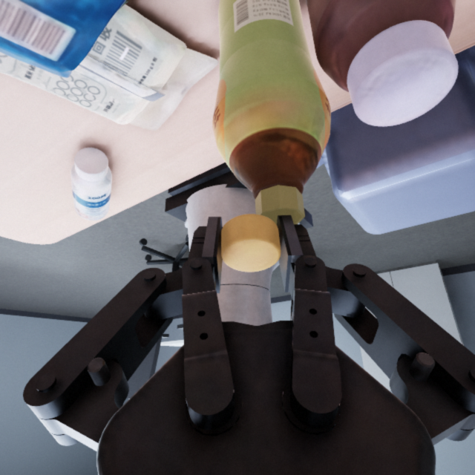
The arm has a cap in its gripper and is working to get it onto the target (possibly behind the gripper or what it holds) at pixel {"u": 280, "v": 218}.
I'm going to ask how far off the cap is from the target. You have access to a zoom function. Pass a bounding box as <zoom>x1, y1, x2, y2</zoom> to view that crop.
<zoom>160, 140, 370, 350</zoom>
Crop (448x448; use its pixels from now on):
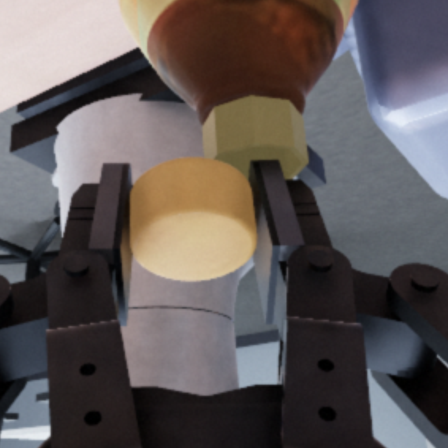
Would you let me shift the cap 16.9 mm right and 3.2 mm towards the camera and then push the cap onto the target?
No. Swing the cap's back end 16° away from the camera, pivoting on its leading end. Then make that move, and push it straight on.
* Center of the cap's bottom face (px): [190, 196]
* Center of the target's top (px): [256, 167]
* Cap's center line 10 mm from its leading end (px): [192, 227]
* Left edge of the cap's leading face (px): [130, 201]
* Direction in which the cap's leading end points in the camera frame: [-0.02, -0.78, 0.63]
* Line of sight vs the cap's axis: 50°
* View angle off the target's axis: 64°
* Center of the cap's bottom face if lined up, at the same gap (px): [258, 186]
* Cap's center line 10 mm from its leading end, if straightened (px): [192, 233]
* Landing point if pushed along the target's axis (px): [189, 178]
